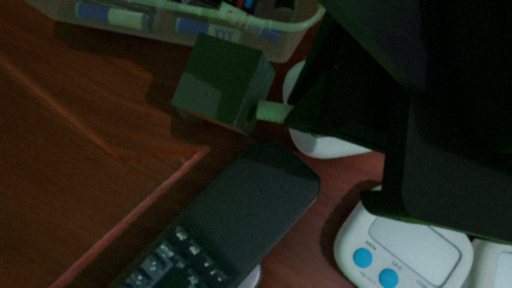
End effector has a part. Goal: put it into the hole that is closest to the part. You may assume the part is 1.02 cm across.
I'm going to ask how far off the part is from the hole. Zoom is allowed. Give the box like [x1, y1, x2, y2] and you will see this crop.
[210, 50, 310, 150]
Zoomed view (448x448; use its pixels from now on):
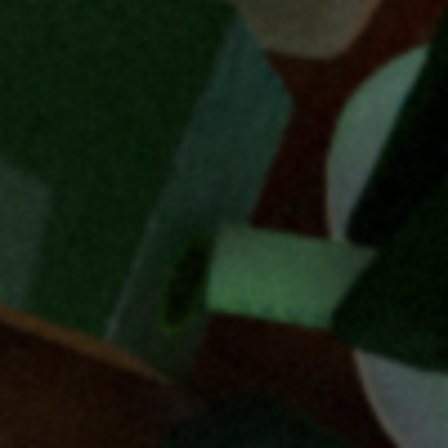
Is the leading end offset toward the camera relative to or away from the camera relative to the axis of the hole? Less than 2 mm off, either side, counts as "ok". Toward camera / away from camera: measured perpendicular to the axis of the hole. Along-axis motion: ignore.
ok
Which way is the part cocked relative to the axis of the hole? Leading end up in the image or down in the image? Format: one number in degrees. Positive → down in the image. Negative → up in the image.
9.8
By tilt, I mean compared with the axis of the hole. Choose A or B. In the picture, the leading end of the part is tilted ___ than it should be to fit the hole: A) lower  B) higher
A
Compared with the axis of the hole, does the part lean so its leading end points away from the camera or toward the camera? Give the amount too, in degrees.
13.2 deg toward
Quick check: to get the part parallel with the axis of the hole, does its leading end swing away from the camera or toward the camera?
away
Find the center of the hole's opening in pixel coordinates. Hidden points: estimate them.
[186, 284]
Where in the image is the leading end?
[211, 265]
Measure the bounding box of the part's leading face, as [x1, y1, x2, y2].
[203, 222, 218, 307]
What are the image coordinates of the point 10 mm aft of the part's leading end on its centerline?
[293, 278]
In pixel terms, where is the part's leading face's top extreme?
[218, 222]
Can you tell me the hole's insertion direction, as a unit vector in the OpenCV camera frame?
[-0.90, -0.34, 0.27]
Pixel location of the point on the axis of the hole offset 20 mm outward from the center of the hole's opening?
[340, 338]
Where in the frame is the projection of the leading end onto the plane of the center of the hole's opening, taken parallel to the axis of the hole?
[196, 259]
